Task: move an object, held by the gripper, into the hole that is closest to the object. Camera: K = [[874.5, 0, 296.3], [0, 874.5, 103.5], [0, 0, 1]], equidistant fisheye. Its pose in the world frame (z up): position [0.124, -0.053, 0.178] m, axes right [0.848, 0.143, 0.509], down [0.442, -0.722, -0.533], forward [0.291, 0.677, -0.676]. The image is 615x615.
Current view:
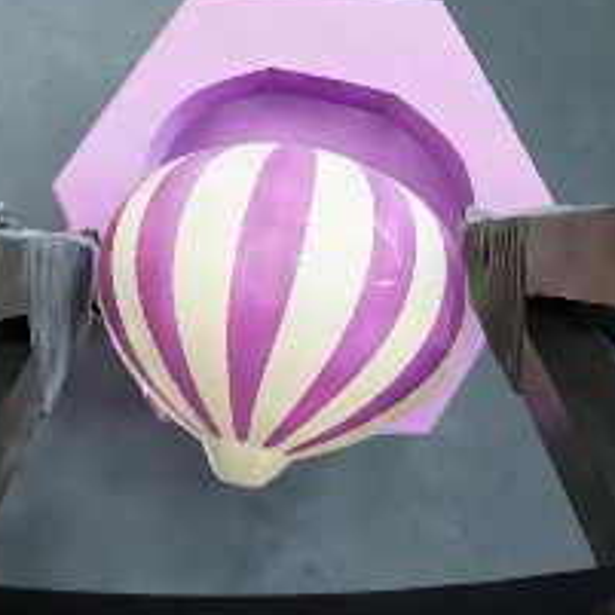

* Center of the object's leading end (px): (280, 306)
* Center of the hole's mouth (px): (308, 202)
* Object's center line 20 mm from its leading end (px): (276, 260)
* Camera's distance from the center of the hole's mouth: 15.9 cm

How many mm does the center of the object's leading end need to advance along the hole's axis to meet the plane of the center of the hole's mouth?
Unclear when looking along the axis: about 10 to 27 mm. A side view would help.
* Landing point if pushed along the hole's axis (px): (278, 308)

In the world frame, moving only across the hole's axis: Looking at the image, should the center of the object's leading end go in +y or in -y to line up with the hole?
+y

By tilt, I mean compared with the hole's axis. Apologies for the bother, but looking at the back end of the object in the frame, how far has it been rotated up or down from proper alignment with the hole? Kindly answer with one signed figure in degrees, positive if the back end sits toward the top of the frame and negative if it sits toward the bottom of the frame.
+17°

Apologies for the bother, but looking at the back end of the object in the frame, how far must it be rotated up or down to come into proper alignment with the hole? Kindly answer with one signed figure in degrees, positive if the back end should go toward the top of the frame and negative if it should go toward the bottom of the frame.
-17°

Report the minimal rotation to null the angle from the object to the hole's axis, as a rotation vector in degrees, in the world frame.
[14, 4, 9]

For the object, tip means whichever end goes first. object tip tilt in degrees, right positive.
2

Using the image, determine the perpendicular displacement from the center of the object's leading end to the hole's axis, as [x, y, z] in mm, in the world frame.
[-2.3, 17.5, 9.3]

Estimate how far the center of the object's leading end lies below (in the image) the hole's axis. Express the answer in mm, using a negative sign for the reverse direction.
+19.2

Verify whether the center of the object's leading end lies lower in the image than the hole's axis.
Yes
